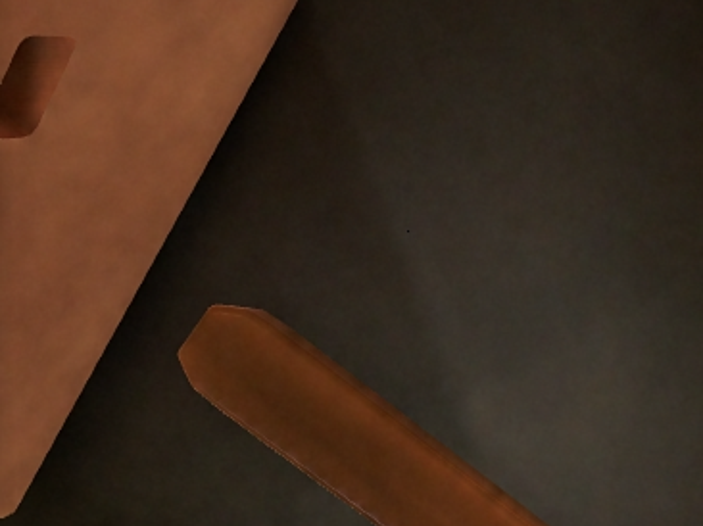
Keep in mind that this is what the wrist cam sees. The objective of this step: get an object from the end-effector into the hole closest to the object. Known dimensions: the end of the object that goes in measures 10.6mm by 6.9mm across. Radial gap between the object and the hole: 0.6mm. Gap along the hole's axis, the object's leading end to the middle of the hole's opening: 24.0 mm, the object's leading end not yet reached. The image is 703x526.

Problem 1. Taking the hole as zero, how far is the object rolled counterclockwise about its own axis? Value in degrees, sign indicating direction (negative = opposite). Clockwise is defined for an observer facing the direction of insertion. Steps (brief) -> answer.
Across its leading end, its midline runs from (180, 360) to (225, 296)
Matched to the hole, that would run from (185, 358) to (220, 297)
So it's rolled about 15° clockwise
So: -15
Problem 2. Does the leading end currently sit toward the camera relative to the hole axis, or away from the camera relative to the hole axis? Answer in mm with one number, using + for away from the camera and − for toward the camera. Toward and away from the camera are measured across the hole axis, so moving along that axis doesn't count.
+6.4
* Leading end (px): (202, 328)
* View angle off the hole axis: 63°
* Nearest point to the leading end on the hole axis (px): (239, 253)
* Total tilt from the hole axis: 1°
